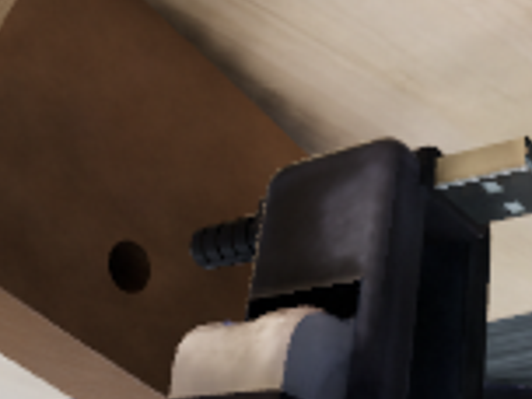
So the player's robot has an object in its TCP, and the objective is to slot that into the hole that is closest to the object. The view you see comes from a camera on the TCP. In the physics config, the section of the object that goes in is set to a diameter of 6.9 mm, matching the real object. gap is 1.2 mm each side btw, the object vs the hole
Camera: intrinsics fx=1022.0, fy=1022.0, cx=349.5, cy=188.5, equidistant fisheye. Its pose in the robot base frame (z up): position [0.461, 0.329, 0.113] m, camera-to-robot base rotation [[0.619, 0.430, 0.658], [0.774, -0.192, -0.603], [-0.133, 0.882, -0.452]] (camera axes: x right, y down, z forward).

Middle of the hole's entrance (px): [129, 266]
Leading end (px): [202, 249]
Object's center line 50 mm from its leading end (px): [496, 184]
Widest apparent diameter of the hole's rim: 54 px
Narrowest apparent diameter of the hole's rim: 41 px
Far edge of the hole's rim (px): [149, 262]
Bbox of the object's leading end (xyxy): [188, 228, 216, 269]
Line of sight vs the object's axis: 49°
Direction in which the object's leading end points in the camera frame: [-0.82, 0.20, 0.54]
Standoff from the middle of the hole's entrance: 21.5 mm
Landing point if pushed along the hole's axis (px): [116, 268]

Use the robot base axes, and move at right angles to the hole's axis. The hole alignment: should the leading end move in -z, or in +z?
-z

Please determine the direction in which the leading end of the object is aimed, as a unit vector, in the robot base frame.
[-0.07, -1.00, 0.04]

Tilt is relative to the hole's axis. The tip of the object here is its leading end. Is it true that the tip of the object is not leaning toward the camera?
No

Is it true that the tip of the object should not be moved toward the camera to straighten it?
Yes

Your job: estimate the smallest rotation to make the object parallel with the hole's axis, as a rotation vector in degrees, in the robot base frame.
[2, 0, 4]

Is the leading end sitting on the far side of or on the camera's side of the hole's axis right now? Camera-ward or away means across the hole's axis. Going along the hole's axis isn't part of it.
Camera's side

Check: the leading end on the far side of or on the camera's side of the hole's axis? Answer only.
Camera's side
